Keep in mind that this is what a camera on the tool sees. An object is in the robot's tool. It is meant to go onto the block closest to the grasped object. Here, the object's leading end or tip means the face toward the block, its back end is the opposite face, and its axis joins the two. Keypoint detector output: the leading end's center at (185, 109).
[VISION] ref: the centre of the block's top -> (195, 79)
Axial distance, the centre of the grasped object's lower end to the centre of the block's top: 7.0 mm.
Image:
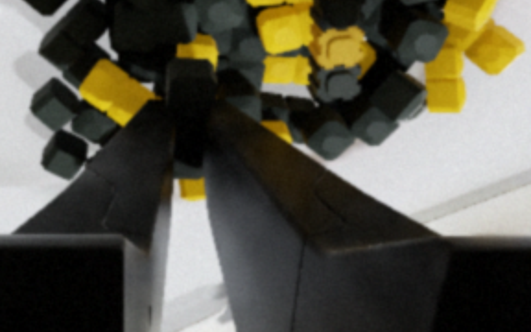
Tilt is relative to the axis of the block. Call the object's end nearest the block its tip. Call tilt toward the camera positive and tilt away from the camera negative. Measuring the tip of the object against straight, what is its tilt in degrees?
+4°
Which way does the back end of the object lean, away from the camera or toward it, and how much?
Away from the camera, 4 degrees.
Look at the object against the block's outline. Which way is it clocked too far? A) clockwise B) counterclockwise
B
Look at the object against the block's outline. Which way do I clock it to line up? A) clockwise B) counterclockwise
A
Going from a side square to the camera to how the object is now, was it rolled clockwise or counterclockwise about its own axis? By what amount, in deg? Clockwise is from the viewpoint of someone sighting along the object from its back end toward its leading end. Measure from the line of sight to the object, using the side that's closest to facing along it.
clockwise, 11°
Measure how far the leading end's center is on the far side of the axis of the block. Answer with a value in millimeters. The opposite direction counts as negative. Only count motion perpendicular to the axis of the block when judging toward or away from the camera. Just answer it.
2.1
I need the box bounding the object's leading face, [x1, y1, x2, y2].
[159, 56, 214, 157]
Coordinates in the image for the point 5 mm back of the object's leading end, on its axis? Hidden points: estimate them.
(187, 126)
